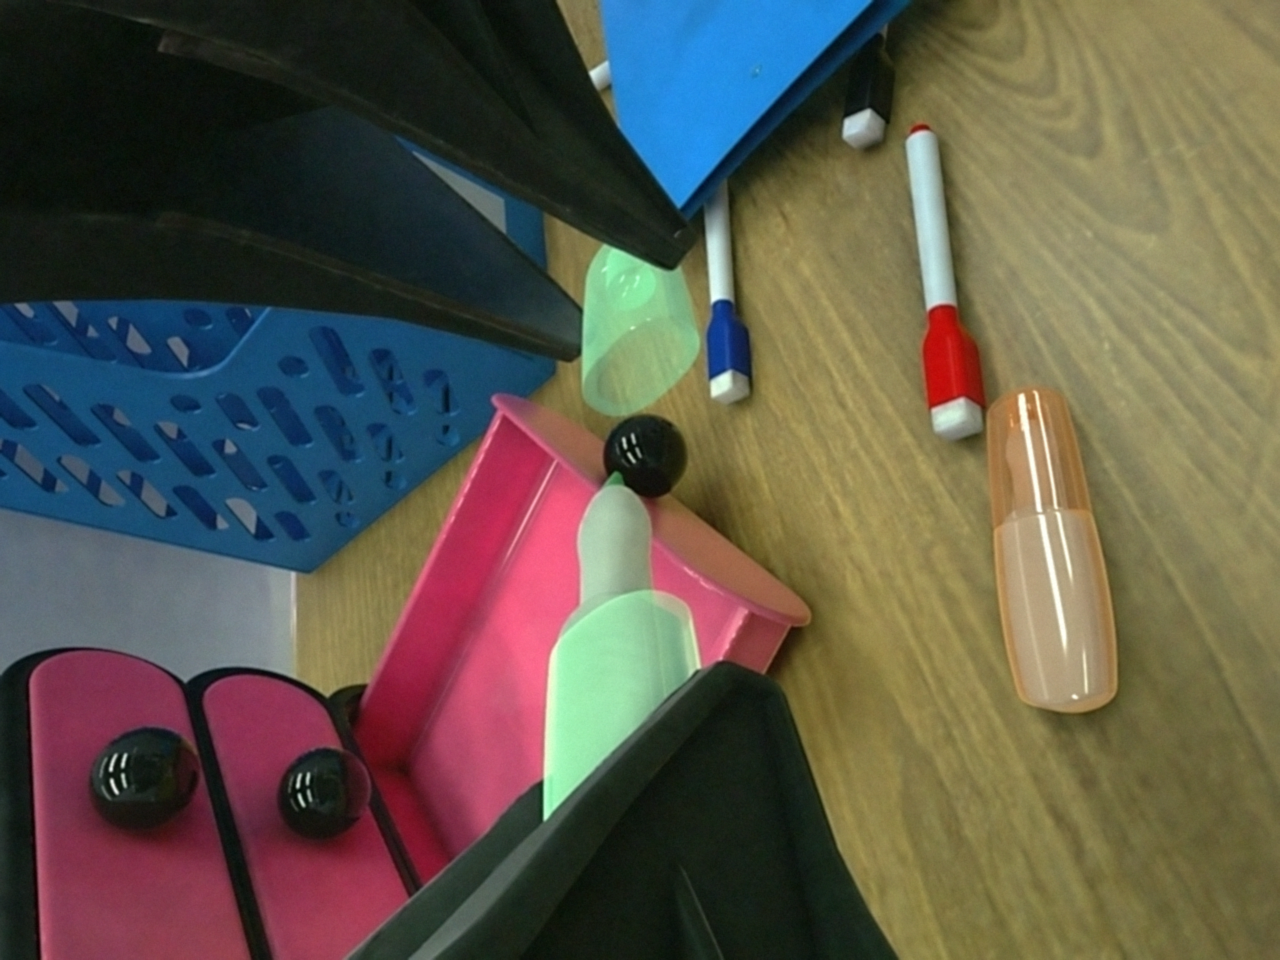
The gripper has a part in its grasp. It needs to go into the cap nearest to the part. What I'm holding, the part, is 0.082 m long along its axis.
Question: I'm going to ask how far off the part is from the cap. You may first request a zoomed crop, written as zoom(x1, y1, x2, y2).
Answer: zoom(270, 160, 790, 680)
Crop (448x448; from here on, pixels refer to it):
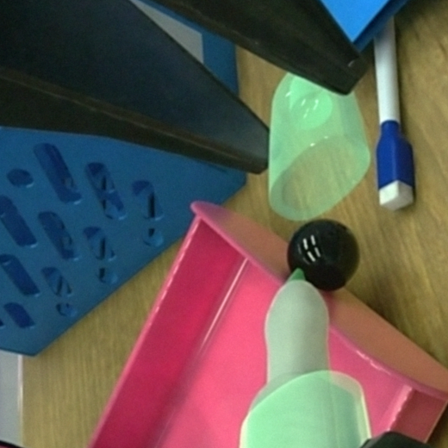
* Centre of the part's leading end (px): (293, 274)
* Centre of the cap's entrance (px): (319, 180)
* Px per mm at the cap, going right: 4.8
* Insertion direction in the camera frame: [-0.07, -0.71, 0.70]
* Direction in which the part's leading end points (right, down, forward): [-0.05, -0.71, 0.70]
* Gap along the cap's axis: 17.6 mm
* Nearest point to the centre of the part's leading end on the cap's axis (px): (325, 237)
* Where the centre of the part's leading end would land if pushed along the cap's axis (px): (289, 215)

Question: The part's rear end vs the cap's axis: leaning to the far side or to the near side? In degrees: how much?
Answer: Near side, 0.6°

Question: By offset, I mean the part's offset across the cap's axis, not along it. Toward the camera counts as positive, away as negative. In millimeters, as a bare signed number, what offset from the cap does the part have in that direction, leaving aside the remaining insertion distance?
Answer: -9.1

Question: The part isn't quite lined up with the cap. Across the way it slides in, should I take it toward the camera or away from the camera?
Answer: toward

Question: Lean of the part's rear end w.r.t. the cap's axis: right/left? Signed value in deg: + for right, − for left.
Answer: -1.1

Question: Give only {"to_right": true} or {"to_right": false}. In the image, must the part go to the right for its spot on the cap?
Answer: {"to_right": true}

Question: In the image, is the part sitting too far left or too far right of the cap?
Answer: Left
